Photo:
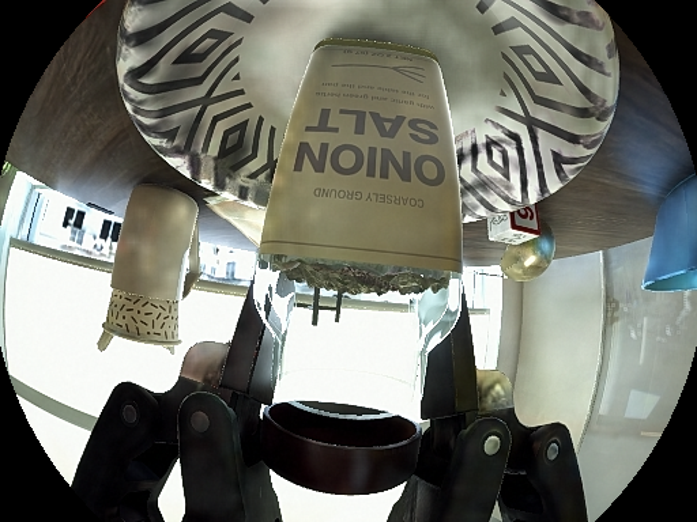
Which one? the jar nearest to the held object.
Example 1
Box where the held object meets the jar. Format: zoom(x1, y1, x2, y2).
zoom(180, 222, 480, 522)
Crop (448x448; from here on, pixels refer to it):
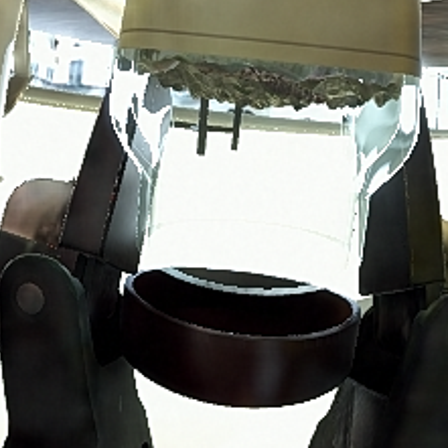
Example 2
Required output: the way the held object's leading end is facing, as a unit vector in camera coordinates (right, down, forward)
[0.13, -0.93, 0.34]
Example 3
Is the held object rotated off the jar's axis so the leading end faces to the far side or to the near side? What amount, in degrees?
9.8° to the far side
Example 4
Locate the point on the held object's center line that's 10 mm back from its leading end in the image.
(236, 340)
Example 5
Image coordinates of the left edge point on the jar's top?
(140, 231)
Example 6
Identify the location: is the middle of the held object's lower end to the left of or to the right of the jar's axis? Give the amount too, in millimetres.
0.1 mm left
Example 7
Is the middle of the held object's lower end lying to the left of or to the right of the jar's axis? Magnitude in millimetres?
0.1 mm left
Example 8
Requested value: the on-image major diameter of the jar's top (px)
226
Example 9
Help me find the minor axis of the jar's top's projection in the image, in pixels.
73
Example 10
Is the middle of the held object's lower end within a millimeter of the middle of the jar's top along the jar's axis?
No
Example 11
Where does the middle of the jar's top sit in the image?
(249, 247)
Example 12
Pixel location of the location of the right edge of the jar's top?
(358, 252)
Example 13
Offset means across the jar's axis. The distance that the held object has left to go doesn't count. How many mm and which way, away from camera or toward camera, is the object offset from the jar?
3.0 mm away from the camera.
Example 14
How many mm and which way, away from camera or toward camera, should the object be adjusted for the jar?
3.0 mm toward the camera.
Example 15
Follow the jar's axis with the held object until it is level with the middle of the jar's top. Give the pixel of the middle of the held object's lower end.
(248, 241)
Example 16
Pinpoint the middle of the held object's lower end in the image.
(243, 294)
